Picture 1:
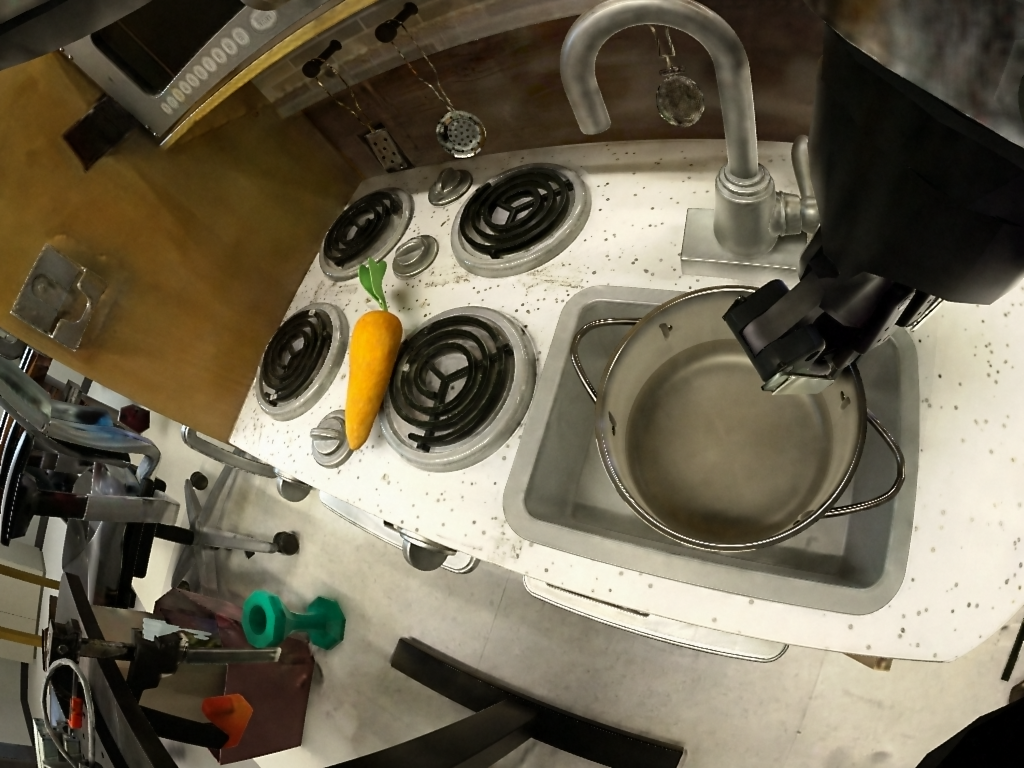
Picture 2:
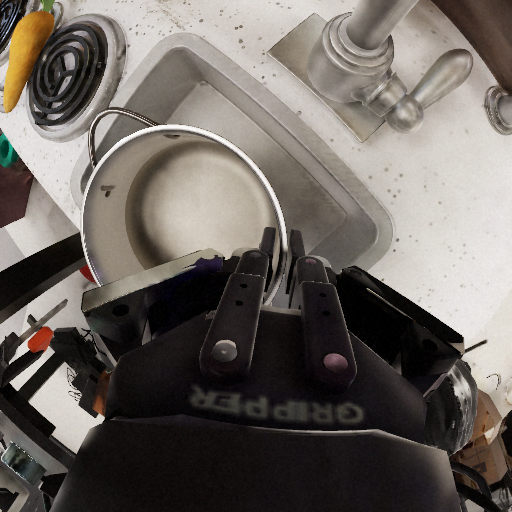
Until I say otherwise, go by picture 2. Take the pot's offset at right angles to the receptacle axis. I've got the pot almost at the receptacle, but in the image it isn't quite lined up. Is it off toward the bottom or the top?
bottom

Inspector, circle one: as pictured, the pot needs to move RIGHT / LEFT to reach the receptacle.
Right

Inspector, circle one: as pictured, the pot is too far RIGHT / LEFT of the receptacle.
Left

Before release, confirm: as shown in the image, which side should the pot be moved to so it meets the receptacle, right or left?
Right
